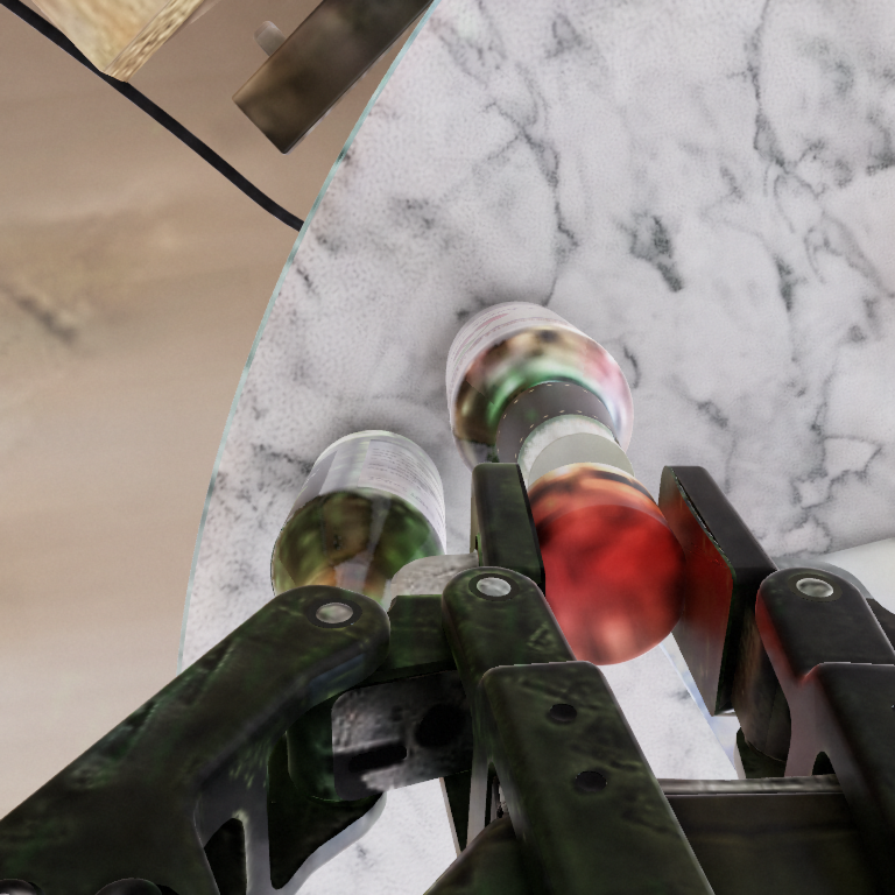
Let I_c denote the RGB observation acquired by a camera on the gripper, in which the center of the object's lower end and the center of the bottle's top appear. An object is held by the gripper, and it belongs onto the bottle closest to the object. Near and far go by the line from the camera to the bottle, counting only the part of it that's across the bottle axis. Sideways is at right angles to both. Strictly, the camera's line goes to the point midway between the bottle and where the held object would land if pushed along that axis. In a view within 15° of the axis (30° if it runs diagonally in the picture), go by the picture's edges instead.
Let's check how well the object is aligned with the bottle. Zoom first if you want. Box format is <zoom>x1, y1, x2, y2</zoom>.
<zoom>380, 400, 700, 720</zoom>
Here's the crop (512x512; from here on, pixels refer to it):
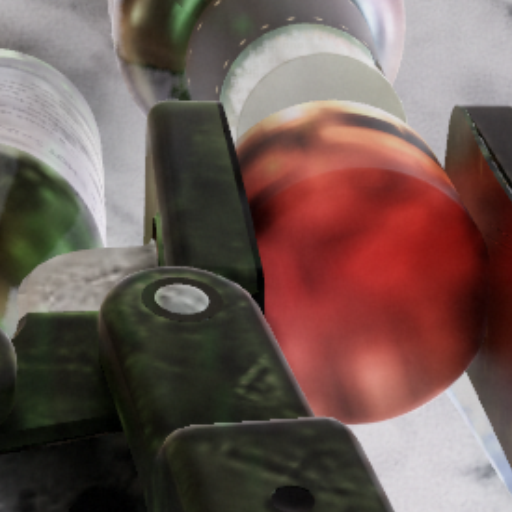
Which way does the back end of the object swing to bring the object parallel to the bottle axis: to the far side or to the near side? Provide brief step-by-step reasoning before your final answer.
If it were straight, the object would be seen about 18° from end-on
It's seen about 22° from end-on
Its back end leans 22 - 18 = 4° to the far side, so its leading end points to the near side
Final answer: near side
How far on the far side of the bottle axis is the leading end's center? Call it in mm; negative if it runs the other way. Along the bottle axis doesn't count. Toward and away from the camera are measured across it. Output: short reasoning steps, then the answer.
Leading end at (326, 219), bottle at (322, 138)
Gap along the axis ≈ 39.6 mm
Pushed straight on, it lands at (281, 127)
Its miss has a component of 28.5 px to the near side
Scale that way ≈ 7.92 px/mm
Offset = 28.5 / 7.92 = 3.6 mm
Final answer: -3.6
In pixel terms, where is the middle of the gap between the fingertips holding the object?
(324, 191)
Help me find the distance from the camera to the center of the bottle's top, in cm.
21.2 cm
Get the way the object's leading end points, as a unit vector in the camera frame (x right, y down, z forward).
[-0.04, -0.27, 0.96]
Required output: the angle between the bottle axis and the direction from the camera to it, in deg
16
